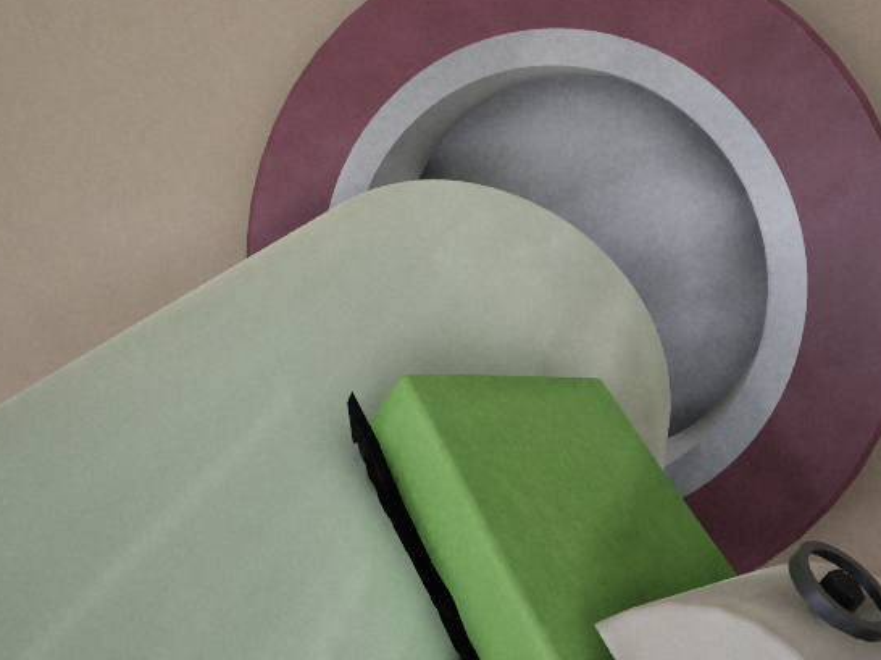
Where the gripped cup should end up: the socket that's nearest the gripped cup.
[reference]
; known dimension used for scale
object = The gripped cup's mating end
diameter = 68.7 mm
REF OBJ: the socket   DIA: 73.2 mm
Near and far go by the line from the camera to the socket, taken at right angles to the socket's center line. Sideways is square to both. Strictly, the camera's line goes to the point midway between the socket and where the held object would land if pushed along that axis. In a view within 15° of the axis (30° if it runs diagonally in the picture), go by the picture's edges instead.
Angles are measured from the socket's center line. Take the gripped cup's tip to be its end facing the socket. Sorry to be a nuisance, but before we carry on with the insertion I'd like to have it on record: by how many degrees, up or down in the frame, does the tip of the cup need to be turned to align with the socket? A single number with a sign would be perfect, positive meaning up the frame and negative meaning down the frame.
-14°
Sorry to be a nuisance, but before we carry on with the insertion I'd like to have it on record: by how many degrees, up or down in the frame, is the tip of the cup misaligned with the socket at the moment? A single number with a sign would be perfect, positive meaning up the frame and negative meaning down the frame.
+14°
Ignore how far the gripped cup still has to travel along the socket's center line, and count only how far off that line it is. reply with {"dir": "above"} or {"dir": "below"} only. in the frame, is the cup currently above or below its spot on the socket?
{"dir": "below"}
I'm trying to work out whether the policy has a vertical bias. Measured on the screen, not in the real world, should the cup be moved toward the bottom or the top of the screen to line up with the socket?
Top
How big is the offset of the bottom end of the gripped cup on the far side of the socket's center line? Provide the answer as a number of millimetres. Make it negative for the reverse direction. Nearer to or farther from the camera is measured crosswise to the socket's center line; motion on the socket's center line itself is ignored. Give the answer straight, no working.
13.8
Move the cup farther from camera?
No
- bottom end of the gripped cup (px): x=461, y=375
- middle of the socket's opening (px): x=545, y=283
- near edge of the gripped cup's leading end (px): x=636, y=286
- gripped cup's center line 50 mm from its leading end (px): x=324, y=585
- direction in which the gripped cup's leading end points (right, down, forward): [0.28, -0.39, 0.88]
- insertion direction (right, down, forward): [0.31, -0.12, 0.94]
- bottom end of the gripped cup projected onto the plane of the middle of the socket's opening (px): x=497, y=352
